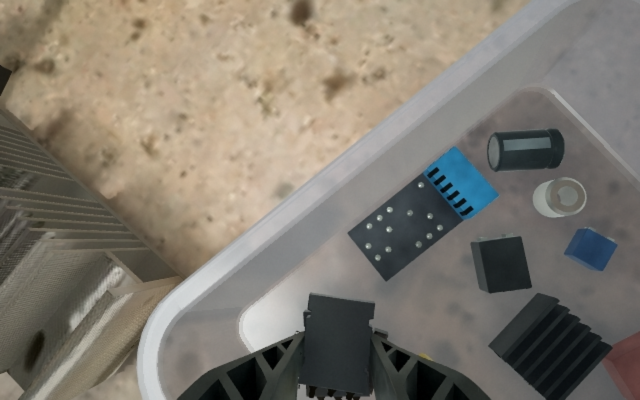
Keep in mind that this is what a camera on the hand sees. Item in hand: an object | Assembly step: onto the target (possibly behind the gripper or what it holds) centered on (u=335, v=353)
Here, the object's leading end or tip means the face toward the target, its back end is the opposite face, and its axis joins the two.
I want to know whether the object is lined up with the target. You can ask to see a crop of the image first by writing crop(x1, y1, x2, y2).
crop(210, 210, 400, 400)
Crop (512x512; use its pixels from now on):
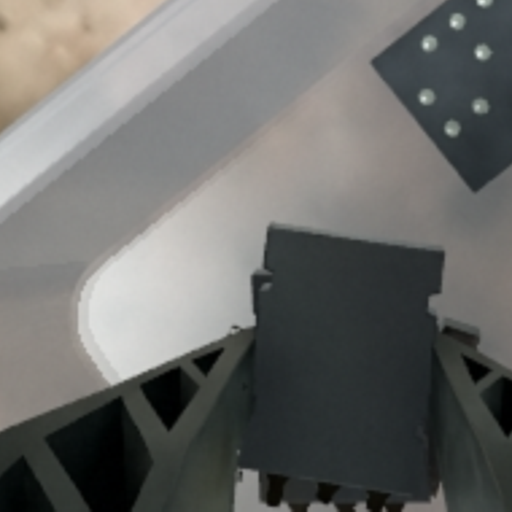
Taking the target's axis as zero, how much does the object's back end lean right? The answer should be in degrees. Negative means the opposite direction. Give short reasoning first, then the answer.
Leading end at [342, 348]
10 mm back along its center line: [339, 372]
If it were straight, that would be at [336, 374]
The difference has a component of 2.6 px right
At about 9.86 px/mm, that's 2.6 / 9.86 = 0.3 mm
Its back end leans asin(0.3 / 10) = 2° that way, so its leading end points left
Answer: 2
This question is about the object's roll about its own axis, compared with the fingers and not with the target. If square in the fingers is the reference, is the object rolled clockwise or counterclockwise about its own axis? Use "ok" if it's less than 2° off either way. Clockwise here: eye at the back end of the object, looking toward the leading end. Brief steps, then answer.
Across its leading end, its midline runs from [257, 335] to [429, 362]
Square in the fingers, that would run from [256, 346] to [430, 350]
So it's rolled about 7° clockwise
Answer: clockwise
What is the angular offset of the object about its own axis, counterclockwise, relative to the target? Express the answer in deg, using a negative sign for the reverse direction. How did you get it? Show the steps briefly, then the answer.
Across its leading end, its midline runs from [257, 335] to [429, 362]
Matched to the target, that would run from [256, 350] to [430, 346]
So it's rolled about 10° clockwise
Answer: -10
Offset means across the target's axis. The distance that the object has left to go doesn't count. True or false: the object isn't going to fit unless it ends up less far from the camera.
False
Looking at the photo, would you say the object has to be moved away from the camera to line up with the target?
Yes
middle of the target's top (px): [339, 387]
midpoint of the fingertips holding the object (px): [341, 347]
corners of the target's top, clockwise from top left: [250, 274], [418, 270], [431, 504], [258, 504]
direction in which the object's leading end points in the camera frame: [0.08, 0.12, 0.99]
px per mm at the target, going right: 8.8
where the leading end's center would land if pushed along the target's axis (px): [344, 341]
